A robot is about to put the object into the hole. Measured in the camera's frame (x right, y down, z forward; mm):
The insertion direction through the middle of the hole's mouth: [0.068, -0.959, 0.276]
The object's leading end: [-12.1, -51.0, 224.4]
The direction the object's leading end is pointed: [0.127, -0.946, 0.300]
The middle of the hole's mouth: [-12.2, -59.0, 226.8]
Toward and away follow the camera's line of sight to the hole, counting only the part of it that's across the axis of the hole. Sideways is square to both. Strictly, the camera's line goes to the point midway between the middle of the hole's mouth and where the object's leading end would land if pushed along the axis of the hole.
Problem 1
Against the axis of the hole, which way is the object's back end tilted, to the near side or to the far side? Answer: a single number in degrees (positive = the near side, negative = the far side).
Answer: 1
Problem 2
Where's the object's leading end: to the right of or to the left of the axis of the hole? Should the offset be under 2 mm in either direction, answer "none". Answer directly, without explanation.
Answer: none
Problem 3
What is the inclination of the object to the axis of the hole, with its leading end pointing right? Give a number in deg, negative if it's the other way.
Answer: 4
